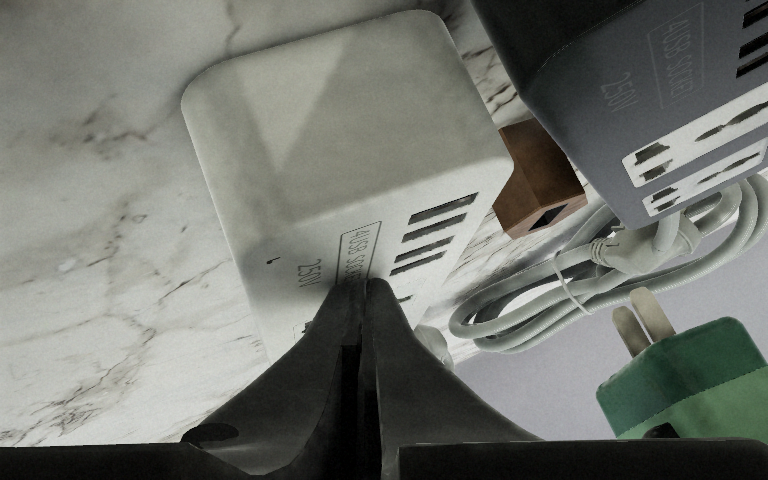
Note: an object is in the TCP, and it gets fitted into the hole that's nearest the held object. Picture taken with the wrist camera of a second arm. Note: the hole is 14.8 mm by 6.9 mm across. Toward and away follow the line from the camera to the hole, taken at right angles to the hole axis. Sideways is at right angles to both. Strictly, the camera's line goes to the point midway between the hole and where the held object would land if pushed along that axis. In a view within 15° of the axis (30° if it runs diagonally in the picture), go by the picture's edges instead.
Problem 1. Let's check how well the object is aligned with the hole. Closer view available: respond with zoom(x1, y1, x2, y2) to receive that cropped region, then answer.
zoom(430, 110, 760, 440)
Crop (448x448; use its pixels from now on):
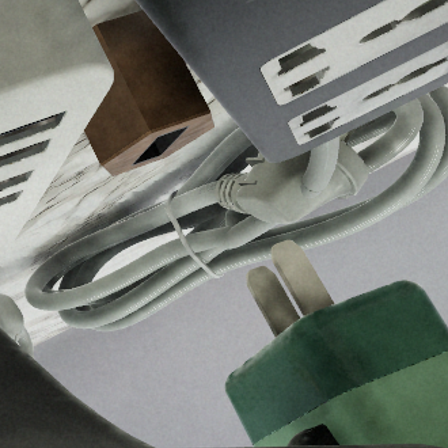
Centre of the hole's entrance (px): [159, 146]
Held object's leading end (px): [267, 256]
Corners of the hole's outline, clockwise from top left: [158, 136], [188, 126], [160, 155], [132, 165]
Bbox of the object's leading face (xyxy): [242, 237, 293, 274]
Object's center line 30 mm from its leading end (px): [349, 400]
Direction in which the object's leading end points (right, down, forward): [-0.35, -0.84, 0.41]
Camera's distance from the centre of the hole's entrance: 19.5 cm
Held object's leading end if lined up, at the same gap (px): [223, 273]
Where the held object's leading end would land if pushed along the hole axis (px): [201, 131]
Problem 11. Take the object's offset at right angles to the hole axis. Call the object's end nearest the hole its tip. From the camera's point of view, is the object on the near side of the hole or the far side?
The far side.
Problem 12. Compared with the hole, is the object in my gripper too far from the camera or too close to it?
It's too far from the camera.
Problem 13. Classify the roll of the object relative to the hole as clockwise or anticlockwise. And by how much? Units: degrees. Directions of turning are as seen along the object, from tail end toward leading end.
Anticlockwise, 1°
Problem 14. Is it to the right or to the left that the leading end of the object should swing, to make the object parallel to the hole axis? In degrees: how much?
Right, 2°
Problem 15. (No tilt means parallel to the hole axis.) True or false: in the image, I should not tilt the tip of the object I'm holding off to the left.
True
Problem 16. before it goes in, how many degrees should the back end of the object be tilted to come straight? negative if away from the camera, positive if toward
-8°
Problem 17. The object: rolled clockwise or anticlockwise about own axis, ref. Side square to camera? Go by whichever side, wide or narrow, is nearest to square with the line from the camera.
Clockwise
